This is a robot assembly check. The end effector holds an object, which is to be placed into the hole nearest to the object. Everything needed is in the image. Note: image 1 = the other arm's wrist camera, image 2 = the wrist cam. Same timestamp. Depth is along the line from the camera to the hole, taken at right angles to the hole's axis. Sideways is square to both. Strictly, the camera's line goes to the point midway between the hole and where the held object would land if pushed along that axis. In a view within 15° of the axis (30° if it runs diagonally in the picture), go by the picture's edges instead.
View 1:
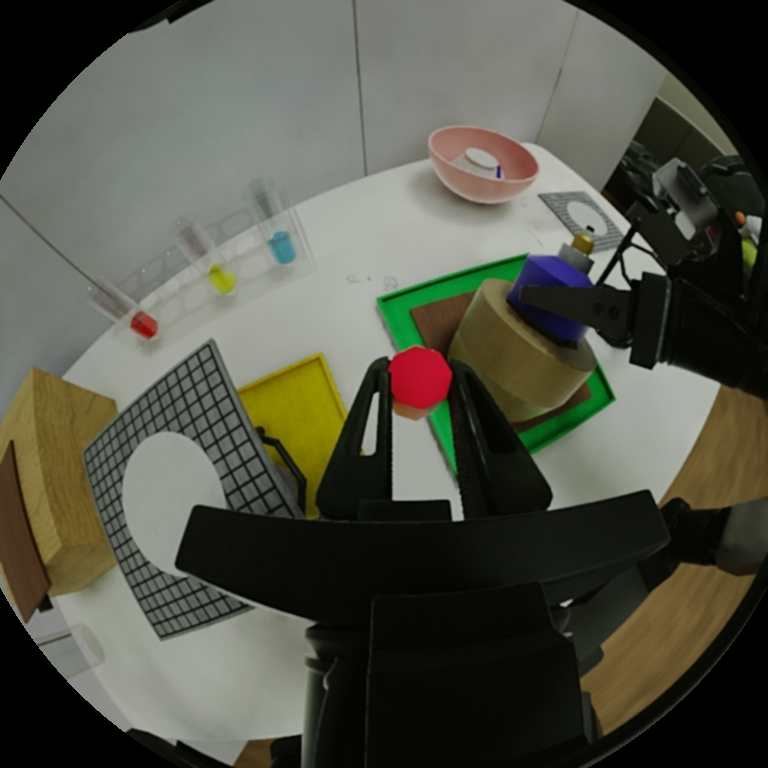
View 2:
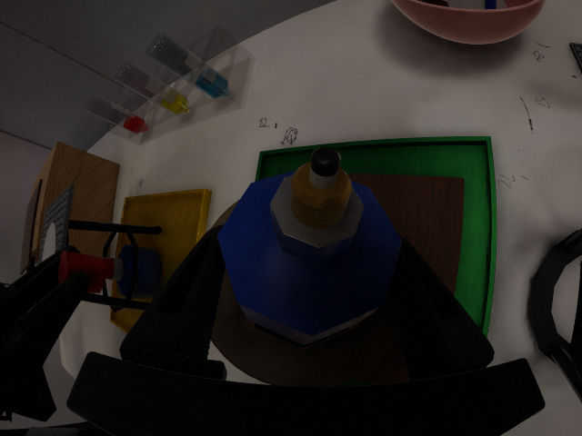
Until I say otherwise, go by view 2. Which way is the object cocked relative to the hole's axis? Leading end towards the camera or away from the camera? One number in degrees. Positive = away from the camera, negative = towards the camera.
-4

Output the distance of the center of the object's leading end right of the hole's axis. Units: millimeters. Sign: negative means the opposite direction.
0

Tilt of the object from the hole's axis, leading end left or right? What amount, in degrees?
0°

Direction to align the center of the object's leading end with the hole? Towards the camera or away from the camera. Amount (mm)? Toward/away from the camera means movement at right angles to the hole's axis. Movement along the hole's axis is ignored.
Towards, 1 mm
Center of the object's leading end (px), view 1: [545, 314]
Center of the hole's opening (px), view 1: [543, 319]
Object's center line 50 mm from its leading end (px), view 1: [575, 258]
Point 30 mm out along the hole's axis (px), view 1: [564, 287]
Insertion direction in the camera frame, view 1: [-0.29, 0.67, 0.69]
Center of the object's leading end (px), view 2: [305, 271]
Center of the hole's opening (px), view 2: [304, 274]
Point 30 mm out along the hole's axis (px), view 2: [308, 253]
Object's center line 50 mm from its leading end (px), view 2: [316, 215]
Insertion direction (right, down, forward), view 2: [0.00, 0.45, 0.89]
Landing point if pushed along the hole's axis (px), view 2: [305, 273]
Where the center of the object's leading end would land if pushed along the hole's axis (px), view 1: [542, 318]
